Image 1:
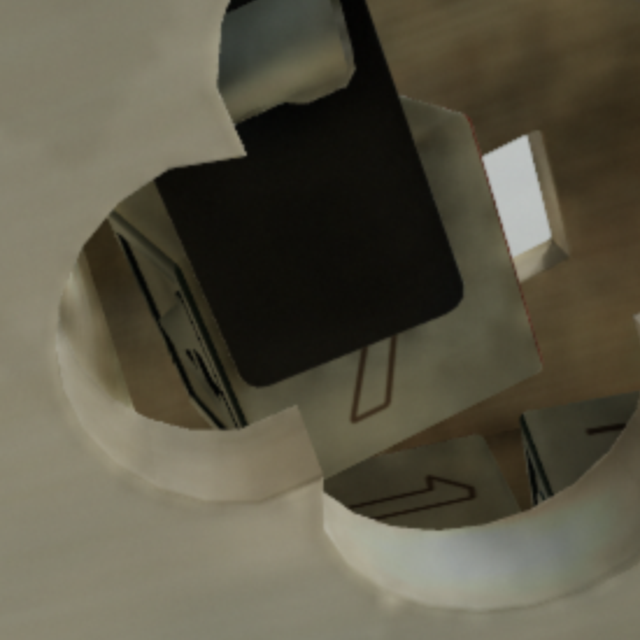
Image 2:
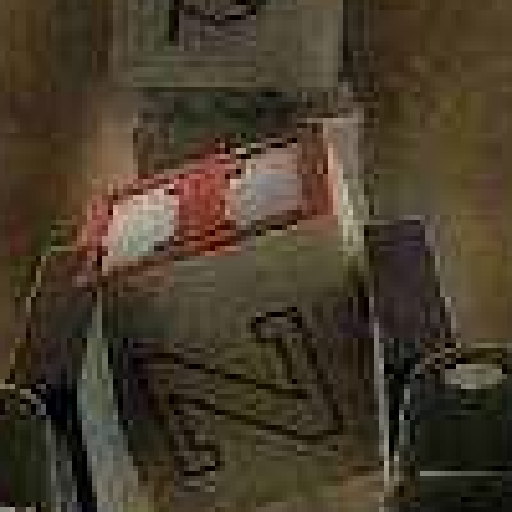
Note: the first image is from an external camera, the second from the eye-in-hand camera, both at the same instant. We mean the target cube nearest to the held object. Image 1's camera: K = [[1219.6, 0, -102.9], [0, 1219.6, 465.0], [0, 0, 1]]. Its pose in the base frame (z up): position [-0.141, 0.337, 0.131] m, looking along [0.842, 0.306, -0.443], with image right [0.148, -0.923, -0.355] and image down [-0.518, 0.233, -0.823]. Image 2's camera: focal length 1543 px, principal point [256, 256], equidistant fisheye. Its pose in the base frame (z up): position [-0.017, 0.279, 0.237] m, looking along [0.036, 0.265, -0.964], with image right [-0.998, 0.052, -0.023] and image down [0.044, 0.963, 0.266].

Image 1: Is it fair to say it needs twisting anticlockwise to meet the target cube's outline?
No
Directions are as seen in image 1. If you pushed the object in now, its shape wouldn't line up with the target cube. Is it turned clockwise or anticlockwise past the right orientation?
It's turned anticlockwise past it.
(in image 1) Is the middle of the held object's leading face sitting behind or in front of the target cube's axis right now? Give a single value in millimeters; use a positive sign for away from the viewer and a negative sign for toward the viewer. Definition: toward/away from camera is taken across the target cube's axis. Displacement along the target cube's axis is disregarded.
0.2
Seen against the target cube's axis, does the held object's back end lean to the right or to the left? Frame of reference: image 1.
left
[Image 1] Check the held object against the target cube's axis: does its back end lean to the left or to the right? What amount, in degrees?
6.9 degrees left
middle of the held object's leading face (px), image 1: [351, 390]
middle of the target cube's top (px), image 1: [382, 519]
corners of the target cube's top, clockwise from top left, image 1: [247, 481], [482, 428], [554, 567], [272, 621]
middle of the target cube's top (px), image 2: [252, 230]
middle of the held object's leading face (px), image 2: [247, 270]
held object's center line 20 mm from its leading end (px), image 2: [245, 341]
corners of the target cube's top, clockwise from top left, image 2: [130, 125], [363, 114], [371, 332], [146, 342]
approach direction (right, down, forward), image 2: [0.02, -0.27, 0.96]
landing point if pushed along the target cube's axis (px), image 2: [251, 232]
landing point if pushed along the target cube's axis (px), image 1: [380, 519]
